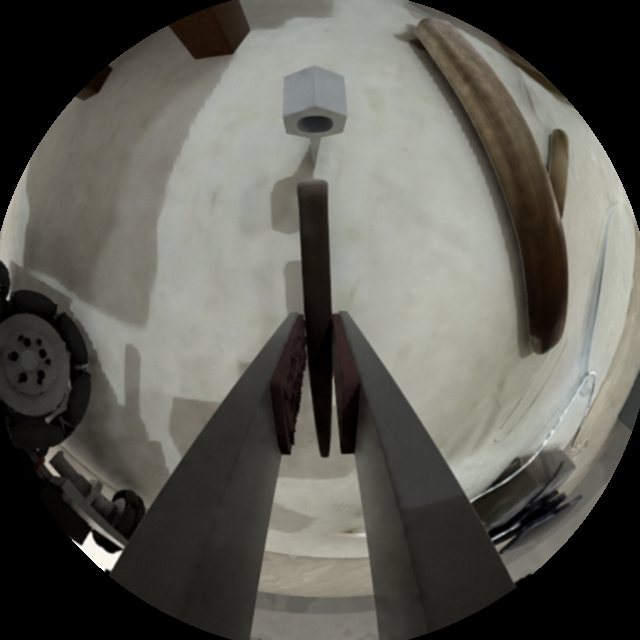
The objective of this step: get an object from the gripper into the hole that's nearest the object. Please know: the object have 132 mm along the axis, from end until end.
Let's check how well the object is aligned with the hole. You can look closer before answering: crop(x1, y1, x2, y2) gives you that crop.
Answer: crop(230, 60, 450, 280)
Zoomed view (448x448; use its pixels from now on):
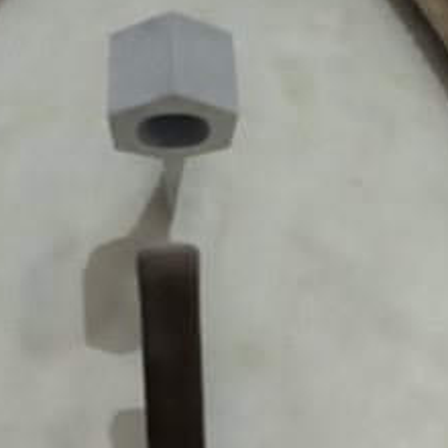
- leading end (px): (167, 247)
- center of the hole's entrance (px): (173, 131)
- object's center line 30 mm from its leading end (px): (174, 412)
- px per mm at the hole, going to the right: 5.4
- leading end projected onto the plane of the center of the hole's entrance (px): (164, 131)
